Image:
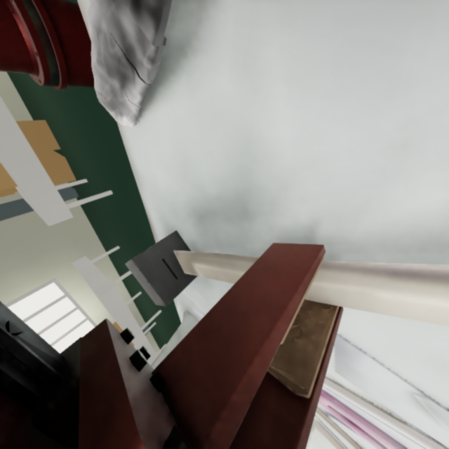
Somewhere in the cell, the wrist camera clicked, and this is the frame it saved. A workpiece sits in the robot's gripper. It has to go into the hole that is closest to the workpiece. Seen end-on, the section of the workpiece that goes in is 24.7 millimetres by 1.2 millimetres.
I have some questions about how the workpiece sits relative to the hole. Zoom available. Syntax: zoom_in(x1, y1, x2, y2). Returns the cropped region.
zoom_in(140, 210, 240, 310)
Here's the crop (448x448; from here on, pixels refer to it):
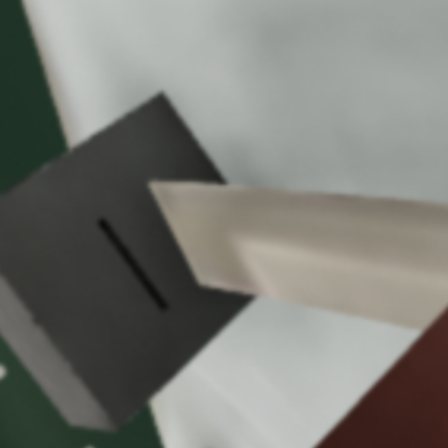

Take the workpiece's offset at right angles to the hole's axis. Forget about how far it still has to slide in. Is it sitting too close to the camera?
No

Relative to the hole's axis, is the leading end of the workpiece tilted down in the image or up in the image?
Up

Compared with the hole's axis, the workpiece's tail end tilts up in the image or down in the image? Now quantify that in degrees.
Down, 13°

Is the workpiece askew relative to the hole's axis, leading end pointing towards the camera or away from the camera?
Towards

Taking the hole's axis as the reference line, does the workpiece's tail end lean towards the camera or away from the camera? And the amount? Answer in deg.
Away, 4°

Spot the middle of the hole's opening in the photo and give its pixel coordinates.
(133, 265)

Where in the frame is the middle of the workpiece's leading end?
(175, 233)

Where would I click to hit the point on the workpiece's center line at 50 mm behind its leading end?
(330, 251)

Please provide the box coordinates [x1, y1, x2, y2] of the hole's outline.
[97, 217, 169, 312]

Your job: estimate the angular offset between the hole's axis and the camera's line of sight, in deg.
21°

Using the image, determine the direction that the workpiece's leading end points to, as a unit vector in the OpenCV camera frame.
[-0.70, 0.10, 0.71]

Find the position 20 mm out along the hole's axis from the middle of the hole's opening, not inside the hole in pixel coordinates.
(168, 255)

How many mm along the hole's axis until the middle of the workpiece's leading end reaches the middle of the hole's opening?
18.0 mm

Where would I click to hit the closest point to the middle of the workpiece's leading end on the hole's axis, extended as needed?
(165, 256)

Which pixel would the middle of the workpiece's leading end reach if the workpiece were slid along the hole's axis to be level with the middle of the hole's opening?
(143, 244)

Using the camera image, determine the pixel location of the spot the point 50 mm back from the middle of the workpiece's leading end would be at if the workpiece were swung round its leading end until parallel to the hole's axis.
(299, 191)

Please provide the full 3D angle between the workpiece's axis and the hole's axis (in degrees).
13°
